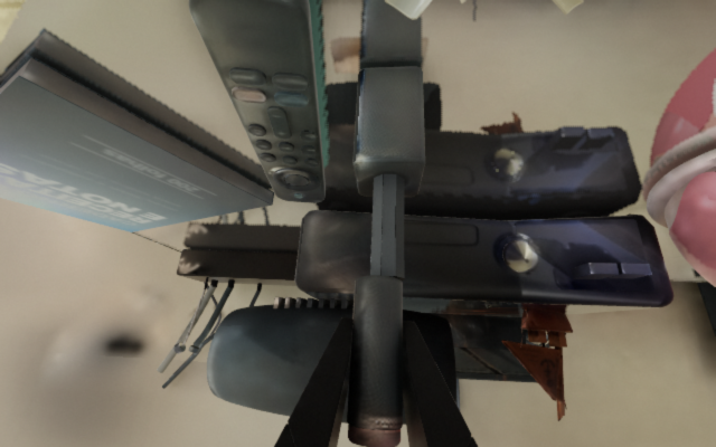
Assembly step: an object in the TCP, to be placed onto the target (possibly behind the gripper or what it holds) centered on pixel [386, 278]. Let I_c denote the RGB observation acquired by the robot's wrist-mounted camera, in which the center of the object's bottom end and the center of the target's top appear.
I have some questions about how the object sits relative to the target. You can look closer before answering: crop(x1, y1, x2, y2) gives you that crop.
crop(290, 240, 480, 430)
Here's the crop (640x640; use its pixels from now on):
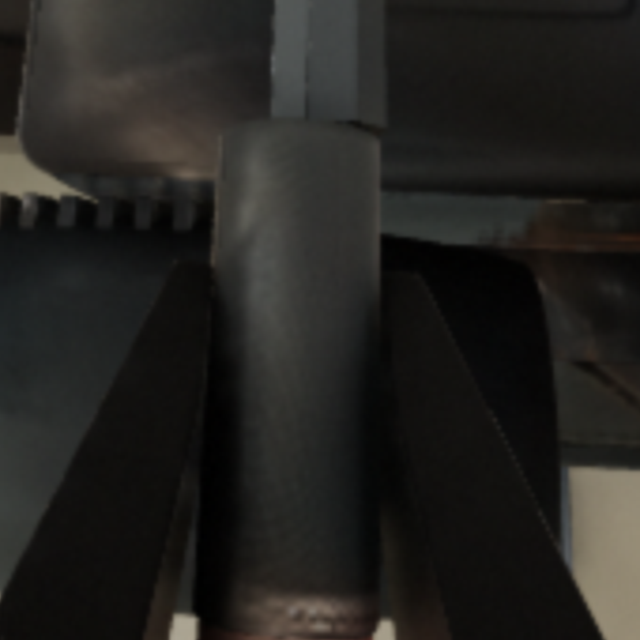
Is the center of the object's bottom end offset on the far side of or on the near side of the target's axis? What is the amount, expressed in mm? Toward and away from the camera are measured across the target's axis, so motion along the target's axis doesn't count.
Hard to tell from this view: probably between 7 mm to the near side and 4 mm to the far side. I'd look again from closer, or from another side.
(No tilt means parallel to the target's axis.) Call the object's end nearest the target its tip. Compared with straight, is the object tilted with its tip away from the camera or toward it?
It's tilted with its tip away from the camera.
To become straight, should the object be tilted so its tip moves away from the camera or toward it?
It should be tilted so its tip moves toward the camera.
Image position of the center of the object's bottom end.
(298, 143)
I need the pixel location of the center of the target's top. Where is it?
(327, 129)
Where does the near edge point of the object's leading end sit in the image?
(298, 117)
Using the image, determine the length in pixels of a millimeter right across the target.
9.3
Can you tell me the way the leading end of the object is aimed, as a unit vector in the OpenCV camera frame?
[0.06, -0.88, 0.47]
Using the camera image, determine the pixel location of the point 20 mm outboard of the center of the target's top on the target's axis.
(323, 326)
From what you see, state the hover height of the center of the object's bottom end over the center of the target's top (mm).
2 mm
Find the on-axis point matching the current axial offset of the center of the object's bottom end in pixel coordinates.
(326, 145)
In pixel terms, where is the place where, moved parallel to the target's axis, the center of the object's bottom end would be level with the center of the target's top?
(299, 127)
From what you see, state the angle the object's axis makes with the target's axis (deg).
9°
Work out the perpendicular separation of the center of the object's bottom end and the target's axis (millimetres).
3 mm
